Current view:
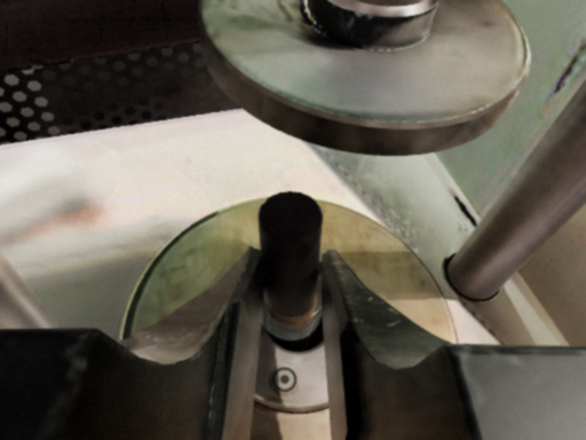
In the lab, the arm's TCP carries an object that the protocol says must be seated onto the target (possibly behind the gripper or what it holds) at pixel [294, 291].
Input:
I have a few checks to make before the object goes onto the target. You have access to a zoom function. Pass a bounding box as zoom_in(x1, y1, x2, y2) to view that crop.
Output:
zoom_in(210, 200, 400, 390)
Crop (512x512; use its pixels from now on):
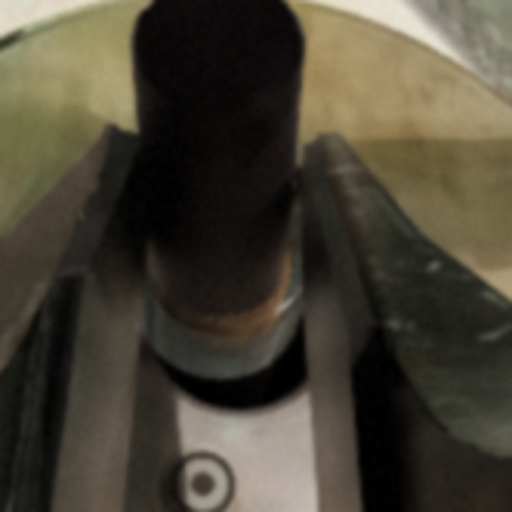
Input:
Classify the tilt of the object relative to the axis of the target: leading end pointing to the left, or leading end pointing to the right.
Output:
Right
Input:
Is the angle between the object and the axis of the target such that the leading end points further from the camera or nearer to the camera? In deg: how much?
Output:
2 degrees nearer
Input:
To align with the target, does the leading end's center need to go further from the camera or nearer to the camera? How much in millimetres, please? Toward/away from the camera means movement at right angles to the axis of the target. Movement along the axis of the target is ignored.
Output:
4.6 mm further
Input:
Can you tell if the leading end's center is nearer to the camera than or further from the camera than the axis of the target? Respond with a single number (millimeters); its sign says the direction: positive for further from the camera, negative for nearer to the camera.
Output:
-4.6
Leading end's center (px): (218, 256)
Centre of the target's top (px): (228, 246)
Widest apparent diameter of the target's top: 177 px
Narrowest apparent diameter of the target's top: 159 px
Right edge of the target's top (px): (316, 264)
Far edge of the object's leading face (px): (229, 198)
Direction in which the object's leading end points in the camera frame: [0.00, 0.63, 0.78]
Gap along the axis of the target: 5.5 mm
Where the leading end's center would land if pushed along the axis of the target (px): (214, 275)
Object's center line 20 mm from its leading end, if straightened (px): (232, 179)
